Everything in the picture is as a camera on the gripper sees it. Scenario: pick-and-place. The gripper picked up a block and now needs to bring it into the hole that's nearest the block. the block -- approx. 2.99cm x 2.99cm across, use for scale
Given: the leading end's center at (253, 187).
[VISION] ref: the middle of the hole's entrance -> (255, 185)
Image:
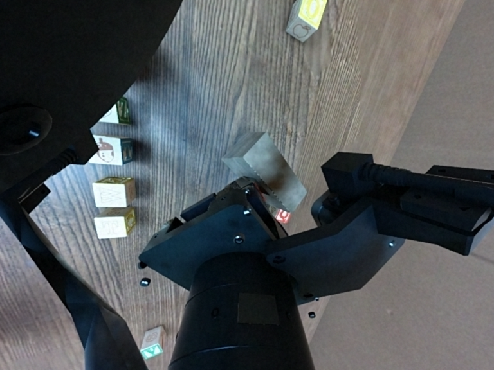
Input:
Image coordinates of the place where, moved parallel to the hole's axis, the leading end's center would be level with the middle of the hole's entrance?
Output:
(256, 184)
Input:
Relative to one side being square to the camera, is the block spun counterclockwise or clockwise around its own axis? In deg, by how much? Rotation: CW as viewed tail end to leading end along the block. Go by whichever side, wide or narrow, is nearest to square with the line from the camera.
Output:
Clockwise, 35°
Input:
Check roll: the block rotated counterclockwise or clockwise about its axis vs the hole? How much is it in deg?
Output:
Clockwise, 7°
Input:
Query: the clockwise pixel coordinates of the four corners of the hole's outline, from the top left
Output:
(242, 175), (254, 177), (270, 195), (256, 191)
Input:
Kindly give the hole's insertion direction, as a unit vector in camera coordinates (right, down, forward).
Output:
[0.63, -0.74, 0.23]
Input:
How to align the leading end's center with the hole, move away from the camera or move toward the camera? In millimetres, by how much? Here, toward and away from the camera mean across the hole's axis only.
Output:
Unclear from this view: somewhere between 1 mm toward and 18 mm away. A closer look or another angle would help.
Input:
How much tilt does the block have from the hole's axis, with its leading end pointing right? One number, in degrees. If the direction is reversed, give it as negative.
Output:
7
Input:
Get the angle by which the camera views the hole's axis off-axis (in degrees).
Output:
75°
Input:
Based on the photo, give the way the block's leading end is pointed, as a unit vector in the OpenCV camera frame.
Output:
[0.73, -0.65, 0.23]
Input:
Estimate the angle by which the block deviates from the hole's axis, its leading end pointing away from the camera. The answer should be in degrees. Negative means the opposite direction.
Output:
1
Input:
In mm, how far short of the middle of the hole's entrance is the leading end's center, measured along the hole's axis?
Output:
5 mm
